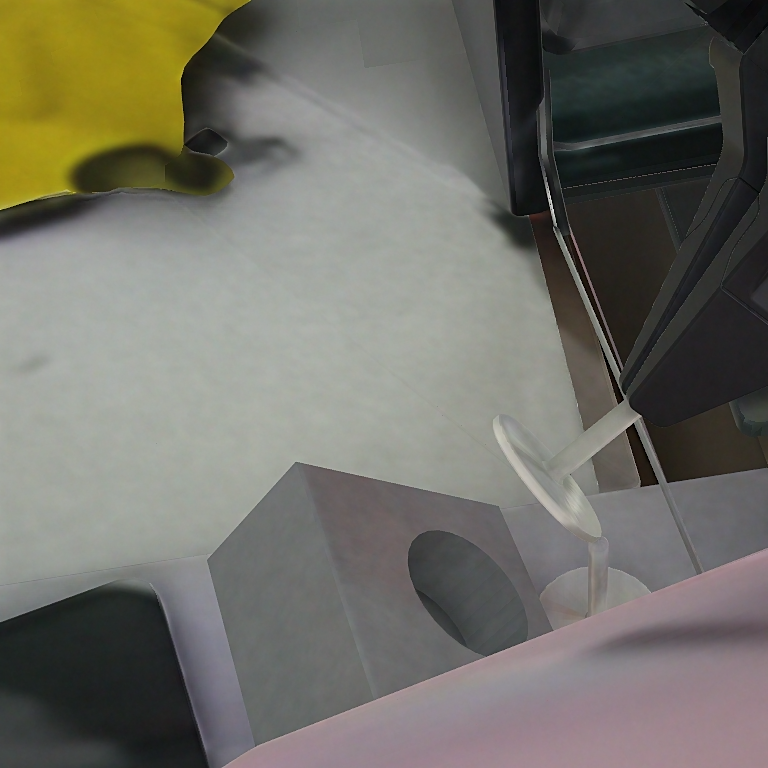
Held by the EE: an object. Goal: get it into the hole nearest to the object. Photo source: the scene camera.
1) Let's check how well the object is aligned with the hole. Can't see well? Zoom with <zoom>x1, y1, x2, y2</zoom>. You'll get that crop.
<zoom>270, 348, 690, 768</zoom>
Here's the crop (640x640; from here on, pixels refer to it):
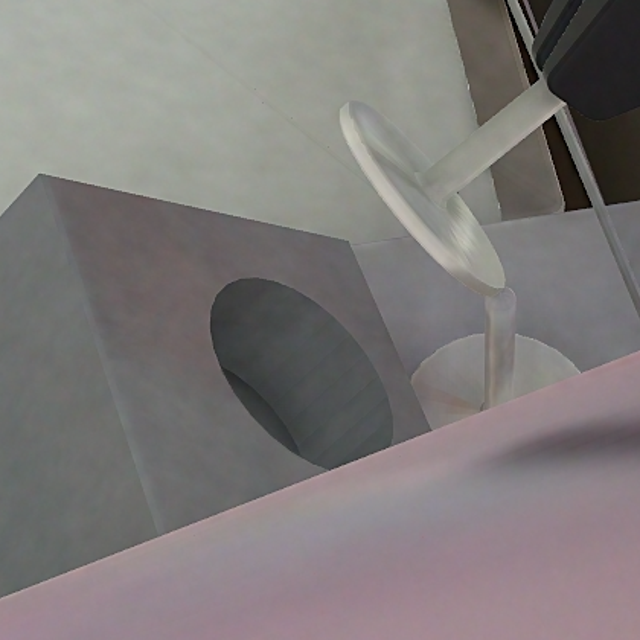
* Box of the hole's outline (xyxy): [209, 277, 392, 473]

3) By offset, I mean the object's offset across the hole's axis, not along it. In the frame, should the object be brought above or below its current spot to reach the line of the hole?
Below

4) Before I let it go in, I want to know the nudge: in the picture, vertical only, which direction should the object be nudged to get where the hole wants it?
Down
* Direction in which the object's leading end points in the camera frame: [-0.73, 0.63, 0.25]
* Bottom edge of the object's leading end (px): (493, 296)

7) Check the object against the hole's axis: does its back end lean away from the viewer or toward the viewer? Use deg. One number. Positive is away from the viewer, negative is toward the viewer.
16

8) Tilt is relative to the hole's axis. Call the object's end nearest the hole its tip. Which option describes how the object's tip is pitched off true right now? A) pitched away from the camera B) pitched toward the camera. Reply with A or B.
B
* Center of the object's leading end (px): (416, 201)
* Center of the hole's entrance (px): (303, 372)
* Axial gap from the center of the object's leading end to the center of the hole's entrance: 34.1 mm
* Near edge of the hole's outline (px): (254, 419)
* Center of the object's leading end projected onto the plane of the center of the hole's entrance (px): (272, 336)
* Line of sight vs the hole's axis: 57 deg
